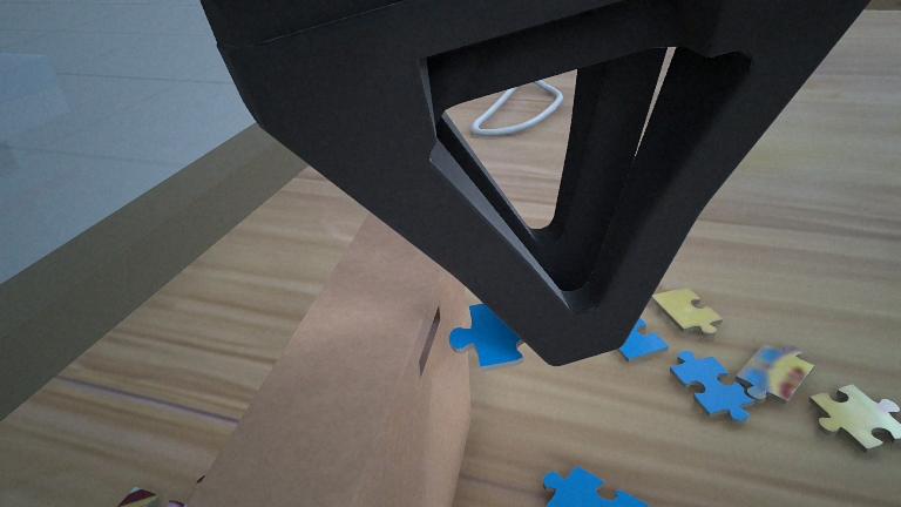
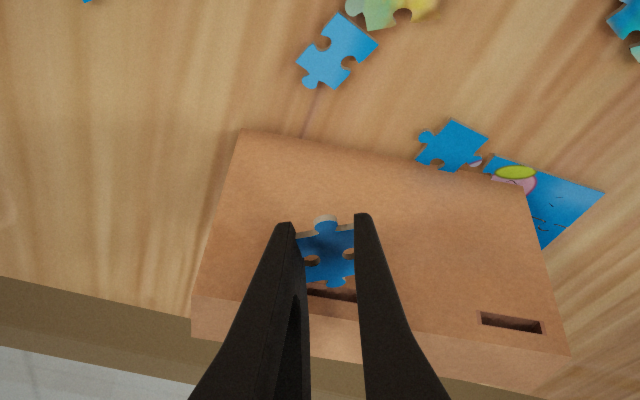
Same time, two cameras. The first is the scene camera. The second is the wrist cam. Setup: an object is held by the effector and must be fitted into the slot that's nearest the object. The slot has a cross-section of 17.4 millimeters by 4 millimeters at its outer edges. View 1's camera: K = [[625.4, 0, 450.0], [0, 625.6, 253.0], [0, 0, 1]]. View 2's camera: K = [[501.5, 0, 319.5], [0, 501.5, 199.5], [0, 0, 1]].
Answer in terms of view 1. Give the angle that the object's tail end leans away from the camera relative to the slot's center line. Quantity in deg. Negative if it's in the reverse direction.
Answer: 8
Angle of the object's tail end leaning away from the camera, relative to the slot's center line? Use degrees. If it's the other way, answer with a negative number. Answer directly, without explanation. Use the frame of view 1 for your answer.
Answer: 8
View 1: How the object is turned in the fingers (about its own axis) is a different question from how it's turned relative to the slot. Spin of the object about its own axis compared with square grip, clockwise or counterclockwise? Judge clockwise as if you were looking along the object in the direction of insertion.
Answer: counterclockwise
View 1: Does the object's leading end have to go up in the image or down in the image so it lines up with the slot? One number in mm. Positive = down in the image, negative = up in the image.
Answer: 0
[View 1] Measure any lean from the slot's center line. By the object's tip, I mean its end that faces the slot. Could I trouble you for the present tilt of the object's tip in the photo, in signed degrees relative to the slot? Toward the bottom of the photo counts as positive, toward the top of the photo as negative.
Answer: +15°
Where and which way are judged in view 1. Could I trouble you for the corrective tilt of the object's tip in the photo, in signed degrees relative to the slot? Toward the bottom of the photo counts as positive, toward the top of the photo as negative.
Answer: -15°
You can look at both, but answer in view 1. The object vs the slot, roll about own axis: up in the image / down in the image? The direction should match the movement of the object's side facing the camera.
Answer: down
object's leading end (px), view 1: [449, 342]
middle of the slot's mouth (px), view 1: [430, 339]
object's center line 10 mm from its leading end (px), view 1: [500, 333]
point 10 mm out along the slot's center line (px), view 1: [480, 343]
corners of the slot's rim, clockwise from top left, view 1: [439, 304], [440, 319], [420, 377], [419, 361]
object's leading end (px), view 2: [335, 284]
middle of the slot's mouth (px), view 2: [331, 292]
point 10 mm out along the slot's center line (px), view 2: [339, 271]
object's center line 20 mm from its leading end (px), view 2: [328, 243]
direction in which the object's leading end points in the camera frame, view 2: [0.10, 0.61, 0.79]
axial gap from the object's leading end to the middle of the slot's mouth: 4 mm
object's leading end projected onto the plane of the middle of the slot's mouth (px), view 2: [332, 292]
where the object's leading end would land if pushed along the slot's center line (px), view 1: [430, 340]
